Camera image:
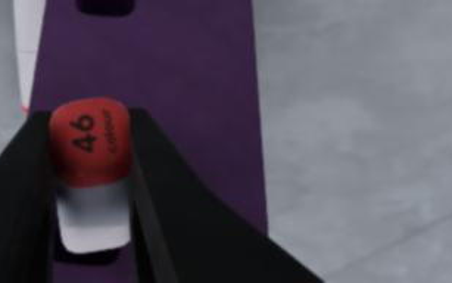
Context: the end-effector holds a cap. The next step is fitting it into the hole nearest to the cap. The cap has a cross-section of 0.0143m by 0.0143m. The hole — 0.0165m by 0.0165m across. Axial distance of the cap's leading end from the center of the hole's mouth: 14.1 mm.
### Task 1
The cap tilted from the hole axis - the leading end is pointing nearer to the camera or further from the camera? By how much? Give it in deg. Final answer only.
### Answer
1 degree further

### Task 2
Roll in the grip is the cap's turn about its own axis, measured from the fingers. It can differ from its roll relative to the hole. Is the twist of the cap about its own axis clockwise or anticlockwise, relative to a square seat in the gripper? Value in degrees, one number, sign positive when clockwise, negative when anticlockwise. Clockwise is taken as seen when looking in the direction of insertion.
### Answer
-7

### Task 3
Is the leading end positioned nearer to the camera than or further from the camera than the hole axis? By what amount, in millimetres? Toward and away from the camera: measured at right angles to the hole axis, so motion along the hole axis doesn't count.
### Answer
2 mm nearer

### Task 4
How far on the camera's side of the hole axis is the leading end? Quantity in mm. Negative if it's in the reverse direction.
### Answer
2

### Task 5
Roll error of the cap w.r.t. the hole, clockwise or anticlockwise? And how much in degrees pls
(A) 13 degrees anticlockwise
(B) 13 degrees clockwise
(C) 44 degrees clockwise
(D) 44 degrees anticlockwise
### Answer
A

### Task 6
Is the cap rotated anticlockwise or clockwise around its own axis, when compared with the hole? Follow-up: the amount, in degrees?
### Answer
13 degrees anticlockwise

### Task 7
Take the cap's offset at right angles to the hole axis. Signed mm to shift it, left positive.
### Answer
2 mm

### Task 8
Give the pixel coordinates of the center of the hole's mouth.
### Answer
x=84, y=225

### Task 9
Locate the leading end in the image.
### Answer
x=94, y=214

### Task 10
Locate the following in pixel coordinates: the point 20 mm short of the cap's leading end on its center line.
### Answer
x=92, y=175

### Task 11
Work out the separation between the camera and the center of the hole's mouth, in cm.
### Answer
15.6 cm

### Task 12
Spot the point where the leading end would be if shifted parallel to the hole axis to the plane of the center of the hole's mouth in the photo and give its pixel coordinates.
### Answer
x=94, y=236

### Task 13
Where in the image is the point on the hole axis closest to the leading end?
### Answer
x=83, y=202
